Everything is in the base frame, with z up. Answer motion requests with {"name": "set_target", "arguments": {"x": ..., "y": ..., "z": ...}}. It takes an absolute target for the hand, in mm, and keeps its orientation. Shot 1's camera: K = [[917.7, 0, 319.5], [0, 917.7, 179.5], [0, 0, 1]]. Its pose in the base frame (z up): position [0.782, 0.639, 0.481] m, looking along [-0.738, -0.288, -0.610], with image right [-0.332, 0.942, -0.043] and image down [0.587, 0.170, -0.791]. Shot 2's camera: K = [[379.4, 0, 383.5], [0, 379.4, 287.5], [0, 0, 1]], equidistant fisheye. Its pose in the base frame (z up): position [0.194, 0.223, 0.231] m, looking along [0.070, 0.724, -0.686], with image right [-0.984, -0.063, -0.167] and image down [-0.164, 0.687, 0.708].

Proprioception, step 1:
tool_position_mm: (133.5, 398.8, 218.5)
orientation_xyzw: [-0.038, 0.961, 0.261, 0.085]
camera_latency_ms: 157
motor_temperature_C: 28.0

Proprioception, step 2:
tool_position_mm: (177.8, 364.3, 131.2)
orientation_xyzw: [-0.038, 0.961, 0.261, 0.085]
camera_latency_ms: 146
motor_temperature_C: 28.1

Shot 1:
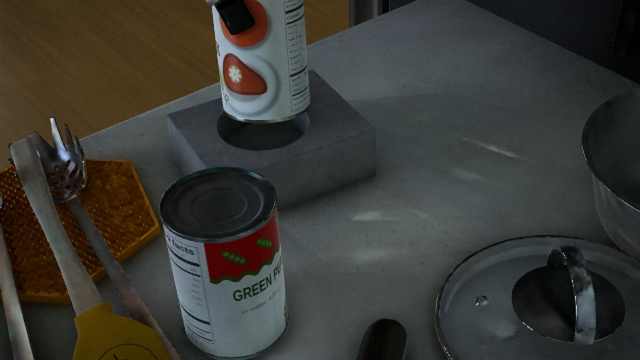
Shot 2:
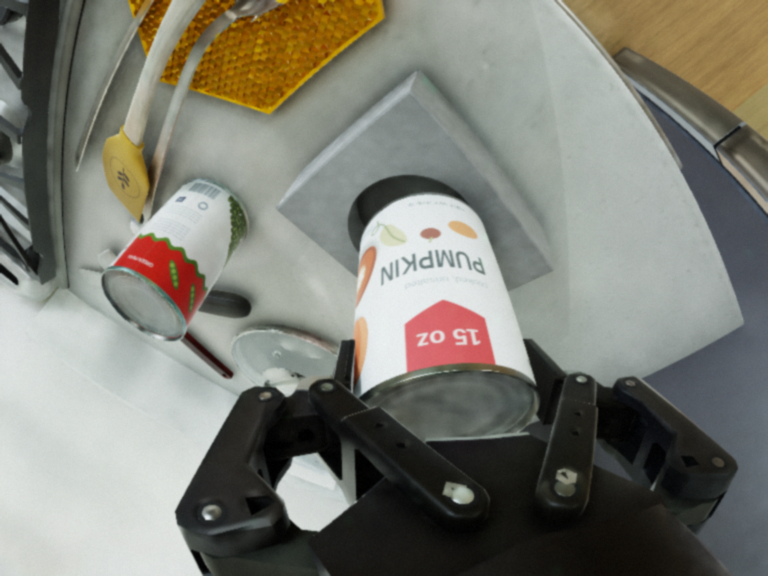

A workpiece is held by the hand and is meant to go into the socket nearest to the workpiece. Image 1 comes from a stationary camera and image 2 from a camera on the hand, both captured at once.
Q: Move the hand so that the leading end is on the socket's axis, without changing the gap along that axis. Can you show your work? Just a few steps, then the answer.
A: Now at (177.8, 364.3, 131.2)
Move by (8.6, -1.1, 0.0)
x: 177.8 + 8.6 = 186.4
y: 364.3 - 1.1 = 363.2
z: 131.2 + 0.0 = 131.2
Final answer: {"name": "set_target", "arguments": {"x": 186.4, "y": 363.2, "z": 131.2}}
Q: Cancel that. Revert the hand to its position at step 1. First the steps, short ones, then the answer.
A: Now at (177.8, 364.3, 131.2)
Move by (-44.3, 34.5, 87.3)
x: 177.8 - 44.3 = 133.5
y: 364.3 + 34.5 = 398.8
z: 131.2 + 87.3 = 218.5
Final answer: {"name": "set_target", "arguments": {"x": 133.5, "y": 398.8, "z": 218.5}}
